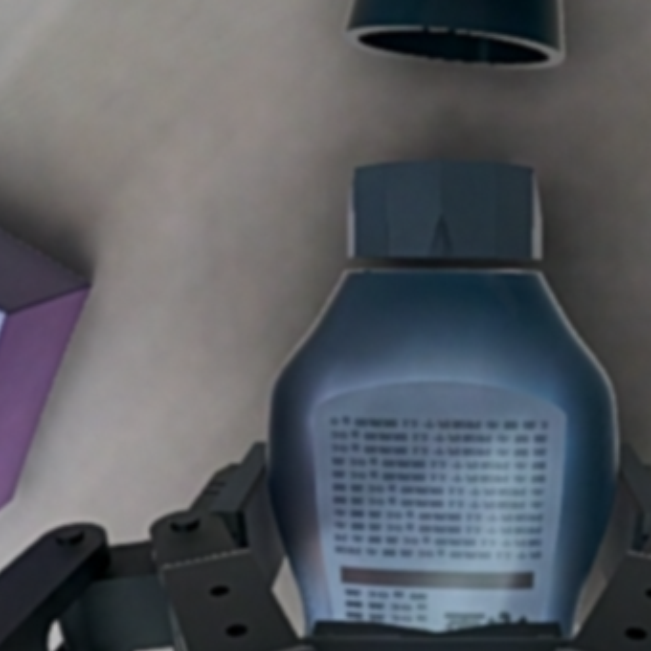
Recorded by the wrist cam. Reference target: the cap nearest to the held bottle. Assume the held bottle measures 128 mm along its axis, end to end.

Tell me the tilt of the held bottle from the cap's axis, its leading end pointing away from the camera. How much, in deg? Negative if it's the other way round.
8
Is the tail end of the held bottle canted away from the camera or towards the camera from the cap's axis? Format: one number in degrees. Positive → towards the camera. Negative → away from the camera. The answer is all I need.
8
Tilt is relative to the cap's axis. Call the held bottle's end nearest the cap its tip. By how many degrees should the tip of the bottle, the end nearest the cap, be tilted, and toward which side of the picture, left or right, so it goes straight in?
5° to the right
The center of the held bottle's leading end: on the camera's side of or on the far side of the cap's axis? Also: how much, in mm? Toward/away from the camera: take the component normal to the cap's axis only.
Can't tell exactly from this view: somewhere between 8 mm to the camera's side and 2 mm to the far side. I'd look again from closer, or from another side.
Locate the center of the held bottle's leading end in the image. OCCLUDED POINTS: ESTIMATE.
(444, 171)
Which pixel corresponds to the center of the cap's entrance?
(453, 48)
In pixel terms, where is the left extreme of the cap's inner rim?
(357, 40)
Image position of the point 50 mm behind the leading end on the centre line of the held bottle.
(442, 439)
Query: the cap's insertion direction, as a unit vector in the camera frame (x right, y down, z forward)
[0.10, -0.93, -0.36]
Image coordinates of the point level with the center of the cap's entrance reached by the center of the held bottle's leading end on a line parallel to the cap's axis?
(456, 48)
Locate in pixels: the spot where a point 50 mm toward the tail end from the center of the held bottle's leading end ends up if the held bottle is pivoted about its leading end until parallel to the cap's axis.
(418, 427)
